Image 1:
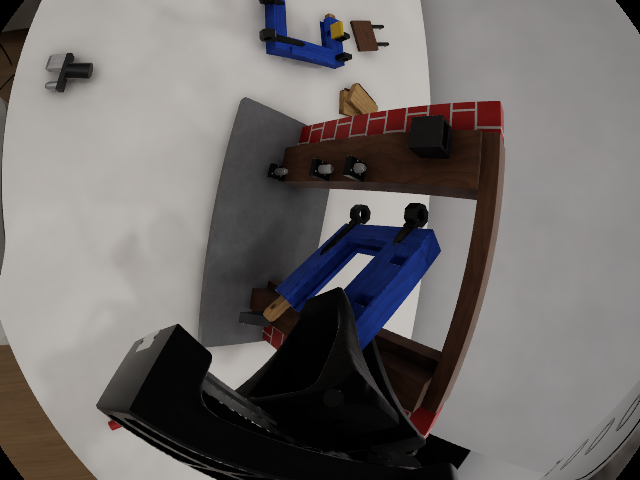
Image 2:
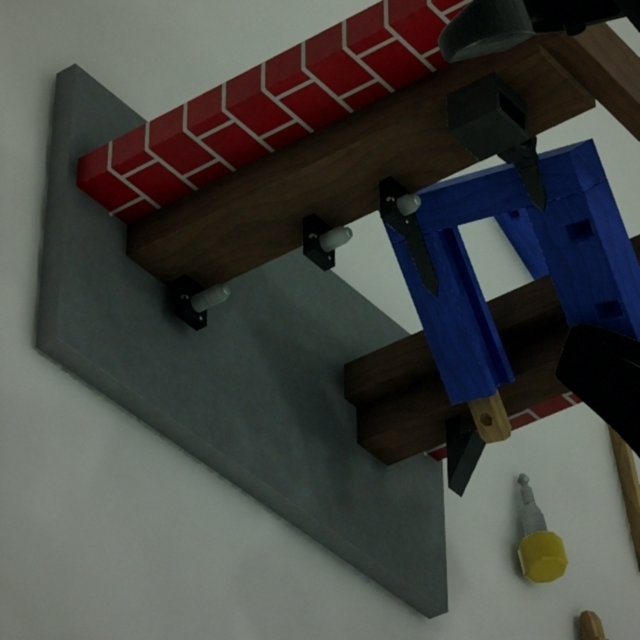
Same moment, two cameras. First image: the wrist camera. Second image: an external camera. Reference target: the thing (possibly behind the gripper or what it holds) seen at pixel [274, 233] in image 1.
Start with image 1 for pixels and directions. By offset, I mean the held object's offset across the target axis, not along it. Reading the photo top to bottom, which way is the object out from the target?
Toward the bottom
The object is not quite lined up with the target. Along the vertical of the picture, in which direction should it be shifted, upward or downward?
Upward
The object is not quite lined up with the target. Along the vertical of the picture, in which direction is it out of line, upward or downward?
Downward
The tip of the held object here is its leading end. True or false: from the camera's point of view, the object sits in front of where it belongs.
False
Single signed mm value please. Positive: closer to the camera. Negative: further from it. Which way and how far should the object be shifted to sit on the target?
4
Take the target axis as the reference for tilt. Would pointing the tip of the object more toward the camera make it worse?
No
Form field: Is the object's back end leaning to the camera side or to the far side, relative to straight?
The back end leans 14° to the camera side.
